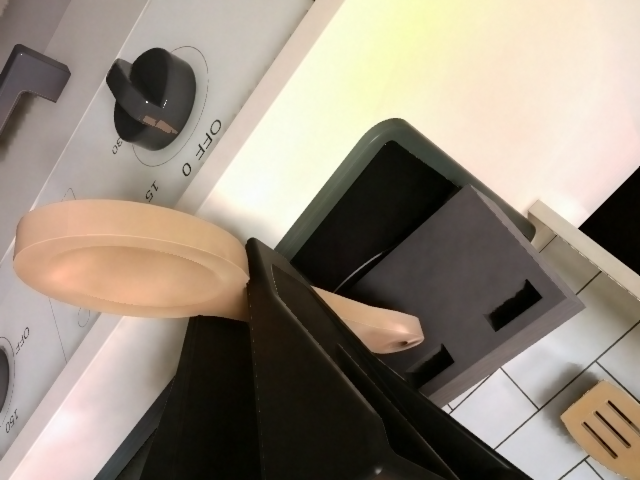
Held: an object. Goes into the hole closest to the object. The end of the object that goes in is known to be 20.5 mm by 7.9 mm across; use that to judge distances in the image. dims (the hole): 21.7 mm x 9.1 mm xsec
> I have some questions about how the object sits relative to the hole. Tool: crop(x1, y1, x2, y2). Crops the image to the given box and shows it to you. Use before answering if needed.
crop(280, 250, 470, 440)
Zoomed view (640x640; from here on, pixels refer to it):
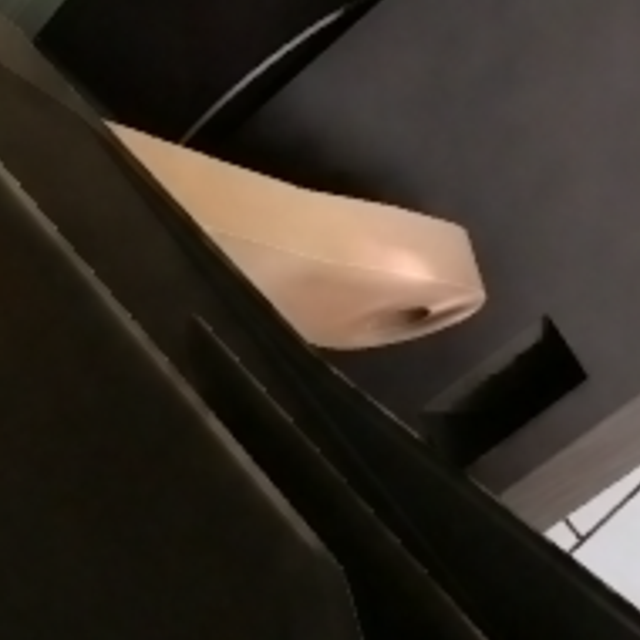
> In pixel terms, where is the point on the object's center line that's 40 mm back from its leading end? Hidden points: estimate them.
x=250, y=246
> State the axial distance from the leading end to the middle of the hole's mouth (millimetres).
8.2 mm
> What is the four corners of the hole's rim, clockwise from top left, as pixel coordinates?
x=415, y=411, x=546, y=312, x=588, y=377, x=453, y=476
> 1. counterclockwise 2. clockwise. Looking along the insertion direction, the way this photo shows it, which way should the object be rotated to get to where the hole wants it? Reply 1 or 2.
1
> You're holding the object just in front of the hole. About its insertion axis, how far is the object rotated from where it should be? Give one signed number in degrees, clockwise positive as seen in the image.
+15°
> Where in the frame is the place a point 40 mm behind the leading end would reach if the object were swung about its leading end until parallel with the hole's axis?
x=242, y=277
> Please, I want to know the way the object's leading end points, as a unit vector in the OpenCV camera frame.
[0.60, 0.28, 0.75]
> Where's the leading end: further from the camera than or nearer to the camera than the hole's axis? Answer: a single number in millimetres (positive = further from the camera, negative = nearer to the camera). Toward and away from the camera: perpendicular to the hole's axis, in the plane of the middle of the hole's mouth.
5.2
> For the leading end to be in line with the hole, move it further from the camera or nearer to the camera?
nearer
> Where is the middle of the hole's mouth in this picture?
x=499, y=395
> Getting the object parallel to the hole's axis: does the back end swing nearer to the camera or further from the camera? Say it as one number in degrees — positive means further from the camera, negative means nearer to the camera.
1
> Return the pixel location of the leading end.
x=431, y=298
